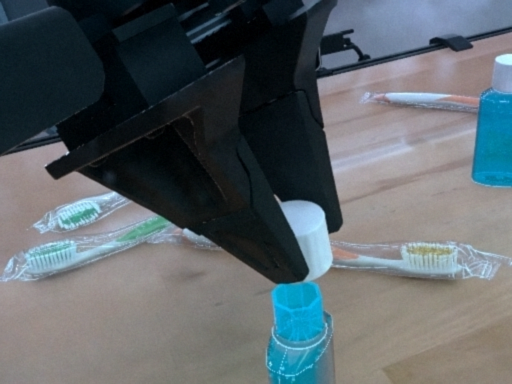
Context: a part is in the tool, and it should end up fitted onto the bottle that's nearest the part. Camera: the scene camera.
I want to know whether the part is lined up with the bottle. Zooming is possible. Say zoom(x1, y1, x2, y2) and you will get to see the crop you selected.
zoom(200, 200, 350, 350)
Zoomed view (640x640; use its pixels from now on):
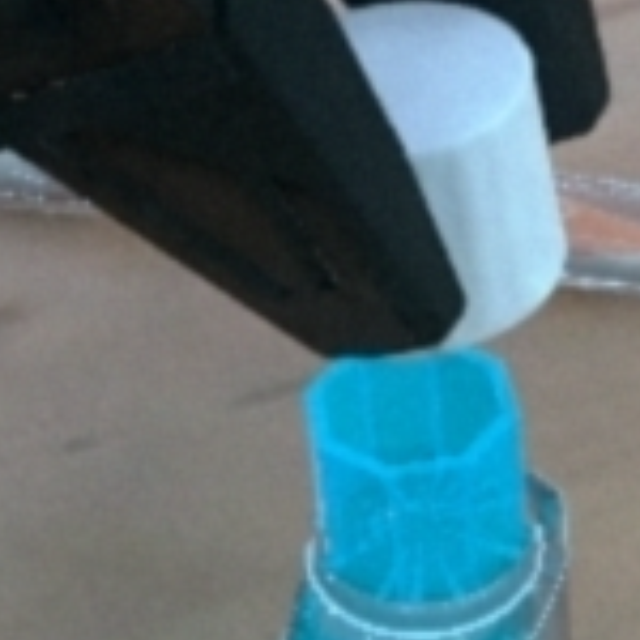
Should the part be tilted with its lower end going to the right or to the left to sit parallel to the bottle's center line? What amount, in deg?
left, 5°
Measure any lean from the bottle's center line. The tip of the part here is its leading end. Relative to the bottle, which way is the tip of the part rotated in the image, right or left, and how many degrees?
Right, 5 degrees
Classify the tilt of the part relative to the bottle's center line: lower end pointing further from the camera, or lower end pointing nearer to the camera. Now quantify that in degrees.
nearer, 1°
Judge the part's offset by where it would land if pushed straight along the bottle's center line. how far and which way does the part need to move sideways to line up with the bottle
1.7 mm left
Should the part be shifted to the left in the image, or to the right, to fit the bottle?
It should be shifted to the left.
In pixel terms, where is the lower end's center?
(421, 266)
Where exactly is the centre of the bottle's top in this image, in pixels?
(412, 403)
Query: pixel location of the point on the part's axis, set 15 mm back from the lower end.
(392, 110)
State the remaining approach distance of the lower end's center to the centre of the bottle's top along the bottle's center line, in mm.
14.0 mm
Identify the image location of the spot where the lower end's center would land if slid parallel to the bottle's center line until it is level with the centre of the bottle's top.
(432, 401)
